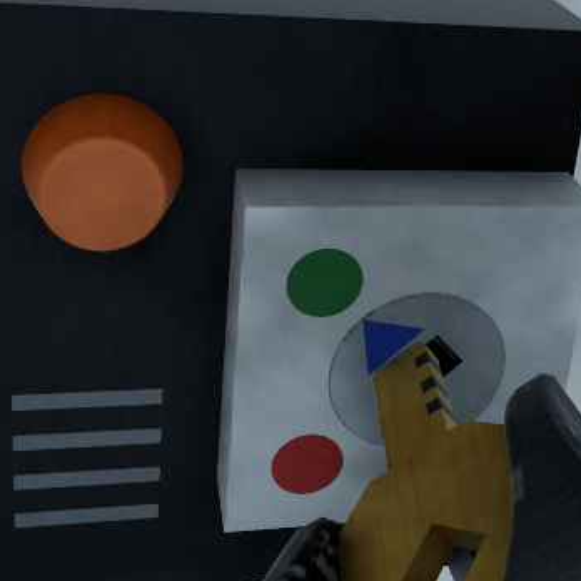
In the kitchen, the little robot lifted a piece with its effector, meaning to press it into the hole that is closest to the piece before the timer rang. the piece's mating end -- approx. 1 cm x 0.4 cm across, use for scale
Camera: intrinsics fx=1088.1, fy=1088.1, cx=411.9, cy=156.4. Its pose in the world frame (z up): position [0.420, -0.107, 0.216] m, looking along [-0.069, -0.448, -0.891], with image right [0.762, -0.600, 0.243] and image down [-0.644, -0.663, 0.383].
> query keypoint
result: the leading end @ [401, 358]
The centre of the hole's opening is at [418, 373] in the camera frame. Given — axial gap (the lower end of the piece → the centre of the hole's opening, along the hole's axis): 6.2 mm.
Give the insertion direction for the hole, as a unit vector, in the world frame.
[0.00, 0.00, -1.00]
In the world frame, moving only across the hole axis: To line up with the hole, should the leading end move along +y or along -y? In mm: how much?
-y, 8.8 mm
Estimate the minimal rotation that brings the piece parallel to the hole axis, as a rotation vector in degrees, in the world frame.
[2, 5, 0]
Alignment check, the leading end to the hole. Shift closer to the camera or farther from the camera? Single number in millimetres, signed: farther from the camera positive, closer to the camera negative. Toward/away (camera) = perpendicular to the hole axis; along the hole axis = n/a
+8.8
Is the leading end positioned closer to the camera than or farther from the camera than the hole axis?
closer
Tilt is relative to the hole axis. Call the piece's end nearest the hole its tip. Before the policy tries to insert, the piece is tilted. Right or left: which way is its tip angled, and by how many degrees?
Right, 6 degrees
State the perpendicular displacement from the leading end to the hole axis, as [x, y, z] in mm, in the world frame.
[-1.4, -8.8, 0.0]
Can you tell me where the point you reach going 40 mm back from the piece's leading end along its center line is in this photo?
[446, 549]
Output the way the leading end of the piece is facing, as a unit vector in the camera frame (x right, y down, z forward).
[-0.15, -0.42, 0.90]
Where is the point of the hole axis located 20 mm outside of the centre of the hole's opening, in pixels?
[452, 450]
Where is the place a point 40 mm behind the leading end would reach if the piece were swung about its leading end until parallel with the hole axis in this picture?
[478, 538]
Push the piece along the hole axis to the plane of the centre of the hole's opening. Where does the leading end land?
[392, 336]
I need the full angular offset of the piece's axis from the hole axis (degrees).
6 degrees
